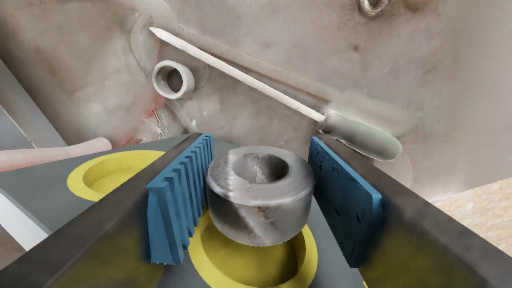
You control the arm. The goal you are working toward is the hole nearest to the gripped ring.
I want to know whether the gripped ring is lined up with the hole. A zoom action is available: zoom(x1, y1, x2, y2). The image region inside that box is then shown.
zoom(140, 58, 370, 288)
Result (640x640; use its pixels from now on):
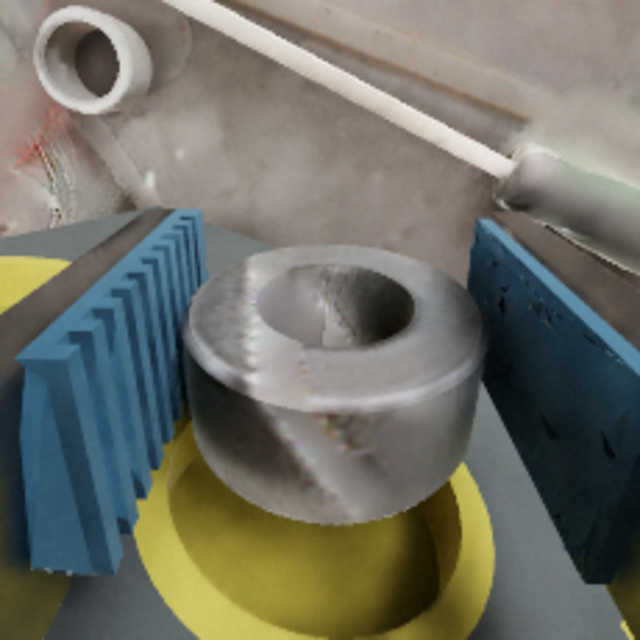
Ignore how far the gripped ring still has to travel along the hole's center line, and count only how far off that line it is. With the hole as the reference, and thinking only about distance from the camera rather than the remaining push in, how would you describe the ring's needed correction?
Closer to the camera
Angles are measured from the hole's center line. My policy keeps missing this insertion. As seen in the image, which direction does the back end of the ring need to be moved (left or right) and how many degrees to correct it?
Right, 11 degrees
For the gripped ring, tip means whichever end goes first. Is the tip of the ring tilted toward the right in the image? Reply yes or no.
yes
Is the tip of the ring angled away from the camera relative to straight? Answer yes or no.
yes
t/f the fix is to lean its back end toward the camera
false
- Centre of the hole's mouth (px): (318, 471)
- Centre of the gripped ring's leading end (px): (331, 398)
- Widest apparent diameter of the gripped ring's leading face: 278 px
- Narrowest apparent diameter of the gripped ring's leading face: 203 px
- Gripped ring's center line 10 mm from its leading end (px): (333, 345)
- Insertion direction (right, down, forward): [-0.22, 0.93, 0.30]
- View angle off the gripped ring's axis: 49°
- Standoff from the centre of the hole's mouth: 8 mm
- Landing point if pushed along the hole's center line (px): (320, 438)
